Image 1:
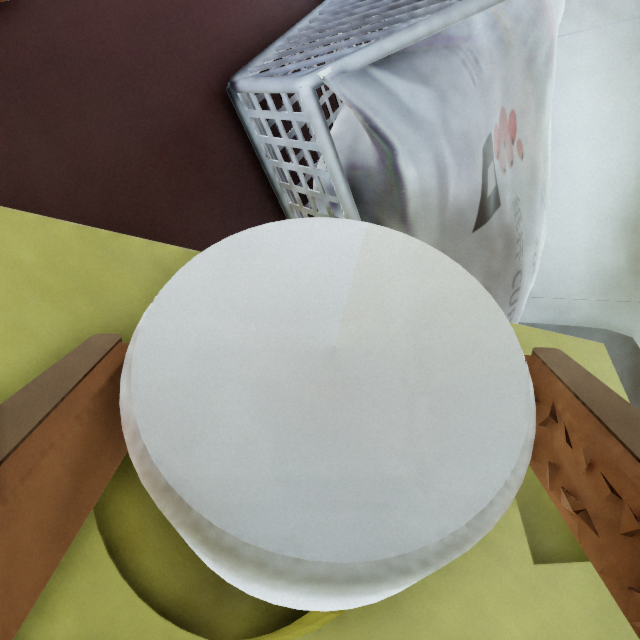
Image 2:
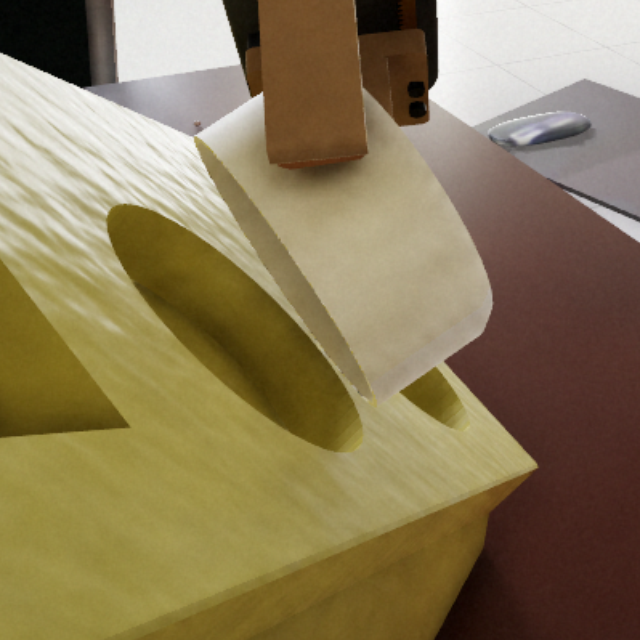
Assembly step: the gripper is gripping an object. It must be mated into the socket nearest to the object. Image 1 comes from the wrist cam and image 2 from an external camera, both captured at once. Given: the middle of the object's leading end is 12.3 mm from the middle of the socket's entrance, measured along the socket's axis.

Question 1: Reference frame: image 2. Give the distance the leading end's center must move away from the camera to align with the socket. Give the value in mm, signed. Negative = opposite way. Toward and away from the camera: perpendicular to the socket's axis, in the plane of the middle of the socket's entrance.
+5.1
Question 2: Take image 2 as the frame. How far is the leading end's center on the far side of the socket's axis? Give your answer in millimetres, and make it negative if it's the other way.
-5.1
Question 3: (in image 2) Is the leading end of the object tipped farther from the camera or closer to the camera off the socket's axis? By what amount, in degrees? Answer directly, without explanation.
17° closer
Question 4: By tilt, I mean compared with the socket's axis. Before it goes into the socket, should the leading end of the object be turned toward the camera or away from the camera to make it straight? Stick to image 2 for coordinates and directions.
away
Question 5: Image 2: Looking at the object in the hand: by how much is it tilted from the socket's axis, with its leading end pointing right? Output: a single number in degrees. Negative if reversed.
-12
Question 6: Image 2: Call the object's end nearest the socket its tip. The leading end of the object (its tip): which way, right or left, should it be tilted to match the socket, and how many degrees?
Right, 12°
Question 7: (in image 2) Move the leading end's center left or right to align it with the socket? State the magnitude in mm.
0.6 mm right
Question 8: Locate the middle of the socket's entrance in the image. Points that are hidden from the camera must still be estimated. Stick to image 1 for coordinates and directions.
[267, 450]
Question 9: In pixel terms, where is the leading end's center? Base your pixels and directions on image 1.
[321, 424]
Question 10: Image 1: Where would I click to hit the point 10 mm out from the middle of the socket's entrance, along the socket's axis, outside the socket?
[287, 433]
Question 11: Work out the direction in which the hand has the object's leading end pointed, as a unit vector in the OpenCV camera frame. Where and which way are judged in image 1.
[-0.07, 0.60, 0.79]
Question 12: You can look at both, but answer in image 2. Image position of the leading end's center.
[283, 273]
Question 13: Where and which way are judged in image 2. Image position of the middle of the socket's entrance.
[240, 323]
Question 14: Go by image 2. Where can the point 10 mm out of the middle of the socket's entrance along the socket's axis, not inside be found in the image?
[281, 281]
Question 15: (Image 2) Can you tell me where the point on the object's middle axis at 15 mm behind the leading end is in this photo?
[360, 221]
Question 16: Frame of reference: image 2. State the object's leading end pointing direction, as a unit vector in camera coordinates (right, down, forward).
[-0.82, 0.56, -0.11]
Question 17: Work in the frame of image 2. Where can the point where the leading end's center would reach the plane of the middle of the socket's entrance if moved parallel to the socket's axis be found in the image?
[231, 327]
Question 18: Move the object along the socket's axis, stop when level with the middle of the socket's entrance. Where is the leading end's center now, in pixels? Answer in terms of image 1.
[293, 445]
